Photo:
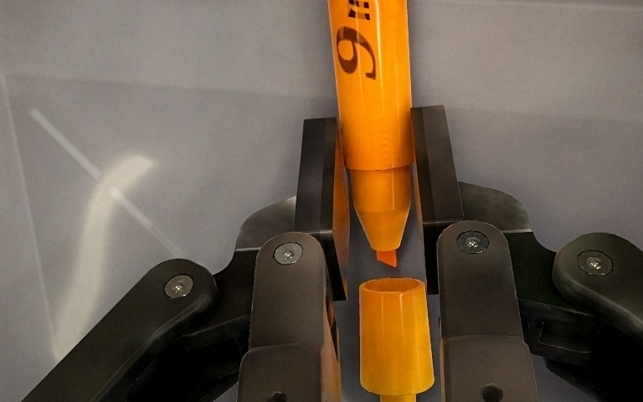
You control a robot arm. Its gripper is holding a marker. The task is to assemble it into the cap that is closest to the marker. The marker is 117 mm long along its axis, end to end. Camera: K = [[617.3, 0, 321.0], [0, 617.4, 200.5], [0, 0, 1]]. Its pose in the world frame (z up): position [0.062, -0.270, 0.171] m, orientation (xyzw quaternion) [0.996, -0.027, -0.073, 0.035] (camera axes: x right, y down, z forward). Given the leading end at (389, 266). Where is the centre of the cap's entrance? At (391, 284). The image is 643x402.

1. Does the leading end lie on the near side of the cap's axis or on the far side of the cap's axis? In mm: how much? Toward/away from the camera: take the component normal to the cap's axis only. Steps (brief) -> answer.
Leading end at (389, 266), cap at (391, 284)
Gap along the axis ≈ 4.2 mm
Pushed straight in, it lands at (390, 282)
Its miss has a component of 1.9 px to the far side
Scale that way ≈ 0.96 px/mm
Offset = 1.9 / 0.96 = 2.0 mm
Answer: far side, 2.0 mm
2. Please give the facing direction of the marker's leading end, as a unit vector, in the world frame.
[0.01, -0.98, -0.19]
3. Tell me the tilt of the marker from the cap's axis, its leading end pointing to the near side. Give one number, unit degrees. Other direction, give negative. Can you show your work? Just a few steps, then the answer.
If it were straight, the marker would be seen about 78° from end-on
It's seen about 69° from end-on
Its tail end leans 78 - 69 = 9° to the near side, so its leading end points to the far side
Answer: -9
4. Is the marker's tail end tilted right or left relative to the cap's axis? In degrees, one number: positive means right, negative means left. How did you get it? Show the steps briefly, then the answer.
Leading end at (389, 266)
50 mm back along its center line: (374, 60)
If it were straight, that would be at (378, 61)
The difference has a component of 3.9 px left
At about 4.29 px/mm, that's 3.9 / 4.29 = 0.9 mm
Its tail end leans asin(0.9 / 50) = 1° that way, so its leading end points right
Answer: -1
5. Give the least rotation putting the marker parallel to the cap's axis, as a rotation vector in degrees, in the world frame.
[-9, 0, -1]
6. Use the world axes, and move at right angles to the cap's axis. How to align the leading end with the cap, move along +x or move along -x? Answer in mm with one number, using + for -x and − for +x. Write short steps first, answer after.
Move right ≈ 0.4 mm, along [1.00, 0.00, -0.04]
Move to the far side ≈ -1.9 mm, along [-0.04, 0.03, -1.00]
x: 0.4 × 1.0 + -1.9 × -0.04 = 0.5 mm
Answer: -0.5
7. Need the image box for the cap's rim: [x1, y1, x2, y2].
[364, 278, 419, 291]
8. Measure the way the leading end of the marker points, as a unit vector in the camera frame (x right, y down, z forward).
[0.10, 0.96, 0.25]
